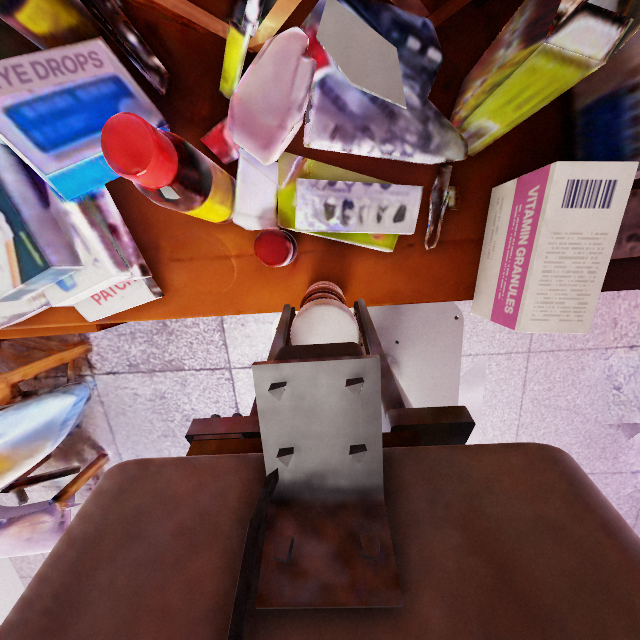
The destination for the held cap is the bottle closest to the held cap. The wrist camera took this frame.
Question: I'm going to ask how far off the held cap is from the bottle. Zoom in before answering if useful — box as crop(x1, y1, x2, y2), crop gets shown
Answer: crop(280, 260, 380, 360)
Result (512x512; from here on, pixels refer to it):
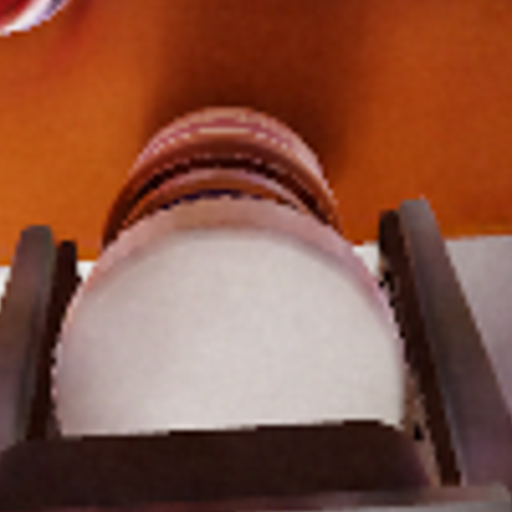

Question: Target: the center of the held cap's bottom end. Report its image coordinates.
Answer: (229, 358)

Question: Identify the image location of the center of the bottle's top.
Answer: (219, 293)

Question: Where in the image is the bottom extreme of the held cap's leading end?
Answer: (228, 507)

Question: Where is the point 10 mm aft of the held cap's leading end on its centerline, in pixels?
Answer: (229, 393)

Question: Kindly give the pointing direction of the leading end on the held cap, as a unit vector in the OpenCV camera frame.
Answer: [0.02, -0.32, 0.95]

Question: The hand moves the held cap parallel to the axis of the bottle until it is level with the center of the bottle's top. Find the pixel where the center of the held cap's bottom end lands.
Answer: (232, 294)

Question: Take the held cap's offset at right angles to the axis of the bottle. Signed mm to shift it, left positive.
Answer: 1.6 mm

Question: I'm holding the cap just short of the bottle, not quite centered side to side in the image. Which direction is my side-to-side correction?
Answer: Leftward.

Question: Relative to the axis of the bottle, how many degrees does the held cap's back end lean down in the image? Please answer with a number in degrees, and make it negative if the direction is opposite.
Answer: 4.6

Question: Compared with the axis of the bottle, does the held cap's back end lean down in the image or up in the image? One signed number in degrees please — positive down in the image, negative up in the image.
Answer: 4.6
